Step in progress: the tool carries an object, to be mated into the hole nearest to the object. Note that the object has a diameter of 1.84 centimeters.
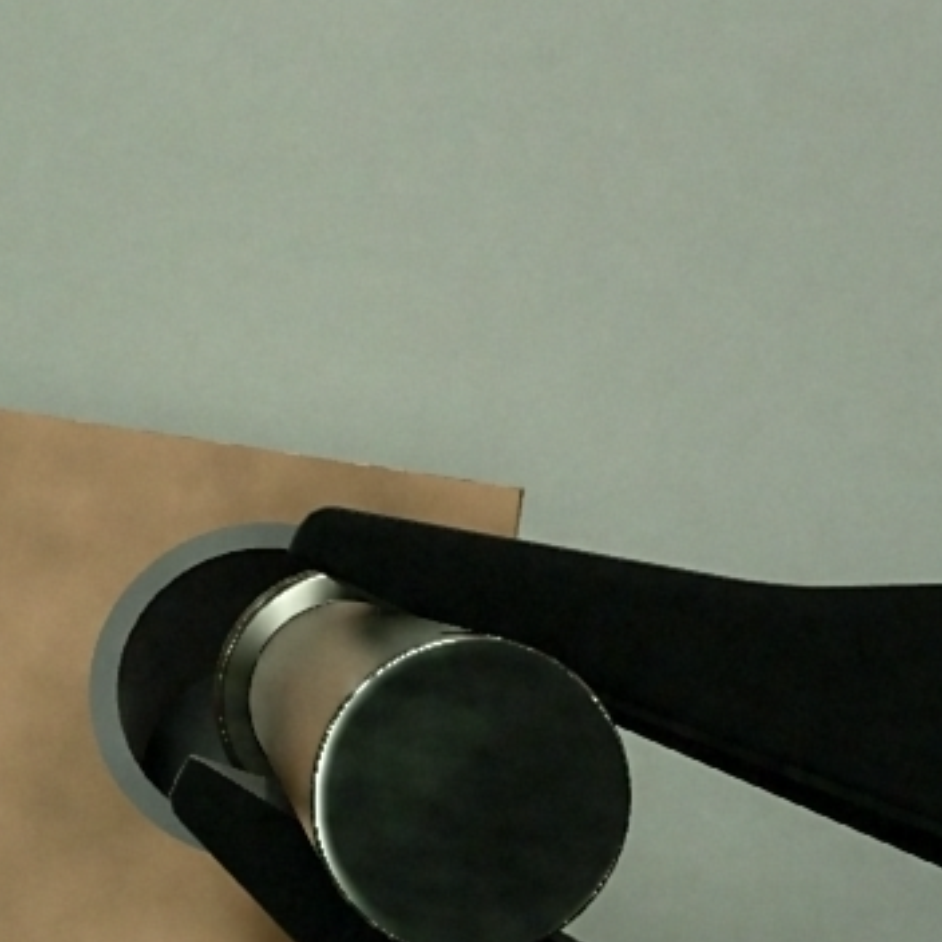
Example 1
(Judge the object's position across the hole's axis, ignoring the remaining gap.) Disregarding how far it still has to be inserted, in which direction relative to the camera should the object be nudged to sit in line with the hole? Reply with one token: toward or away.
away

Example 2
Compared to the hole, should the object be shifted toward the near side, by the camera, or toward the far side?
Toward the far side, 1.5 mm.

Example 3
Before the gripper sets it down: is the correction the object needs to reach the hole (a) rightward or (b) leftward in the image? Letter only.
b

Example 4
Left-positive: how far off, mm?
-5.5 mm

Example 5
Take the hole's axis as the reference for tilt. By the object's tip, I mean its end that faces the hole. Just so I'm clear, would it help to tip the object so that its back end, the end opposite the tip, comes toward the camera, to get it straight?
No

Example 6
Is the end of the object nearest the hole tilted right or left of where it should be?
left

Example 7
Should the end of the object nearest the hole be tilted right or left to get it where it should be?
right
